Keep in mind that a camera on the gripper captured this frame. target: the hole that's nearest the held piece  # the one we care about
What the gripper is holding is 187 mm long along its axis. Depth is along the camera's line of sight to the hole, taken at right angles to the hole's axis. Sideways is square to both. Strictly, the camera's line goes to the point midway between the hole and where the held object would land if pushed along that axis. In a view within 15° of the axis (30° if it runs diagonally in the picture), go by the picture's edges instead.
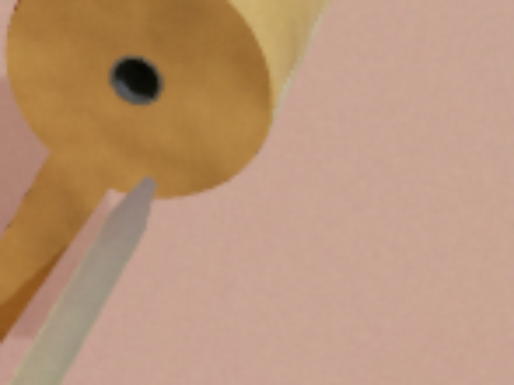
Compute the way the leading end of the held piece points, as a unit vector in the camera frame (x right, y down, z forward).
[0.29, -0.55, 0.78]

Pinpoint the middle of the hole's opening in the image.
(136, 80)

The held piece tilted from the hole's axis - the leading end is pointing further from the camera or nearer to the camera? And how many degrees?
1° further

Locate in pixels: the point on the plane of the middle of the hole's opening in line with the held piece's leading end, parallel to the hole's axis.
(157, 169)

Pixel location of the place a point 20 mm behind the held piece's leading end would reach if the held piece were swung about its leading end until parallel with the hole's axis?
(86, 293)

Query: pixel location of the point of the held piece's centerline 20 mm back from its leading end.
(87, 291)

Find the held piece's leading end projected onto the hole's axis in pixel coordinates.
(127, 93)

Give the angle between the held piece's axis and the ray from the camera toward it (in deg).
36

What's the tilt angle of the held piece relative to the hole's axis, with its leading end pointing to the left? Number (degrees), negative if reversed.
0

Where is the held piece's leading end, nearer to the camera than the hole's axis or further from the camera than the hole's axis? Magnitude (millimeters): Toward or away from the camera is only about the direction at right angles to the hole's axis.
8 mm further

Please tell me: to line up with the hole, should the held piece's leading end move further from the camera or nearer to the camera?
Nearer

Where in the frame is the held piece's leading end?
(149, 183)
